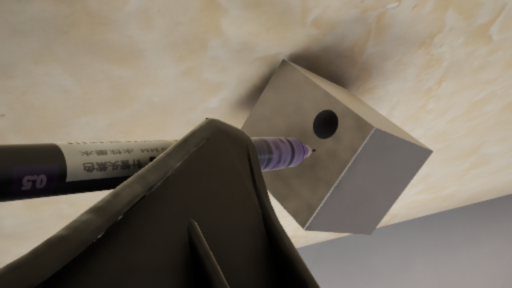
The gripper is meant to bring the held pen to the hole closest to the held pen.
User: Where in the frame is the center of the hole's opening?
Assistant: (325, 124)

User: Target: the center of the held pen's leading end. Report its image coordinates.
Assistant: (315, 150)

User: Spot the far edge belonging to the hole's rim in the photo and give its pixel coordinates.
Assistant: (313, 120)

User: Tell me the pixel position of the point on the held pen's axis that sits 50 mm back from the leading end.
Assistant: (222, 157)

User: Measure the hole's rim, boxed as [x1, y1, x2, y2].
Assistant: [312, 109, 338, 139]

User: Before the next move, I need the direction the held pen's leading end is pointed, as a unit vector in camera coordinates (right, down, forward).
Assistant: [0.59, -0.02, 0.81]

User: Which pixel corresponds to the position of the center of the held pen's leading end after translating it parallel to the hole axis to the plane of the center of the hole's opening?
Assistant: (319, 151)

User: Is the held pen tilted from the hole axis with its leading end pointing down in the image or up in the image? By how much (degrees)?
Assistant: Up, 9 degrees

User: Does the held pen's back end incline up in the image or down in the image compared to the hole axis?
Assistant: Down

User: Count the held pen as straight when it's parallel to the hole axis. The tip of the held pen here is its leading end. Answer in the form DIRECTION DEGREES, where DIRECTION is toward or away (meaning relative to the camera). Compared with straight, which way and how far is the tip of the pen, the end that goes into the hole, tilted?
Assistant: away 9

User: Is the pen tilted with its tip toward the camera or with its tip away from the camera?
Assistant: It's tilted 9° with its tip away from the camera.
